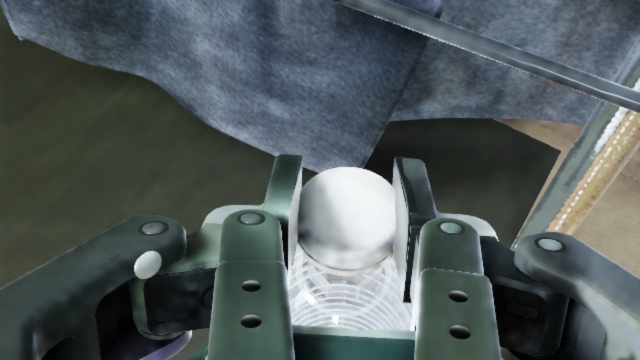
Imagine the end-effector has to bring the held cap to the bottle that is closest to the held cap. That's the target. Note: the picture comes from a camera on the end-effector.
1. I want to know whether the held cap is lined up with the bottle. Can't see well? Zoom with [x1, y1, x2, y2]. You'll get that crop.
[280, 150, 450, 320]
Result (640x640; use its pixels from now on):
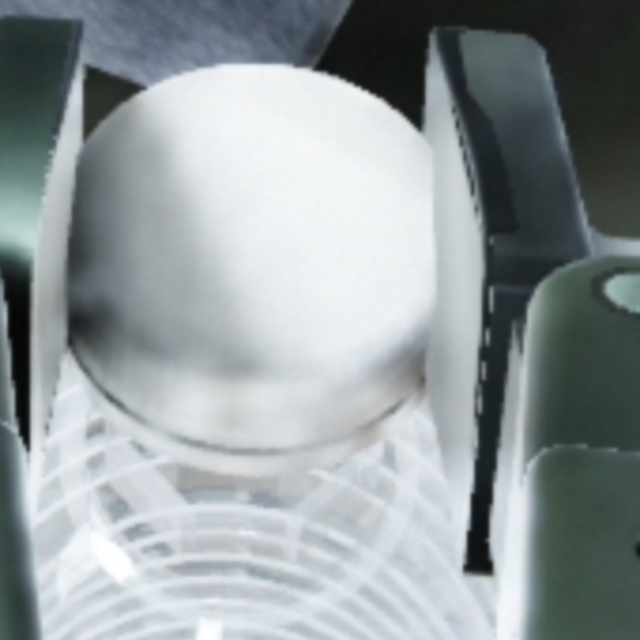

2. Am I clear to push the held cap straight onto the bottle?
Not yet. Tilt the held cap's upper end 9° towards the camera, pivoting on its lower end. Then guide it straight on.
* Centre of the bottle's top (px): (244, 393)
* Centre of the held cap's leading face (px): (253, 307)
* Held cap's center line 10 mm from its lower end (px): (258, 224)
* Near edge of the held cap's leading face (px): (241, 477)
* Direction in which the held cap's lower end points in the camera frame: [0.00, 0.63, 0.77]
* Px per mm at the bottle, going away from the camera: 11.8
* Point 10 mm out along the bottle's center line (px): (247, 338)
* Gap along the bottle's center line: 15.5 mm
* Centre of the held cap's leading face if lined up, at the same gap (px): (249, 306)
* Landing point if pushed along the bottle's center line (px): (247, 394)
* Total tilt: 9°
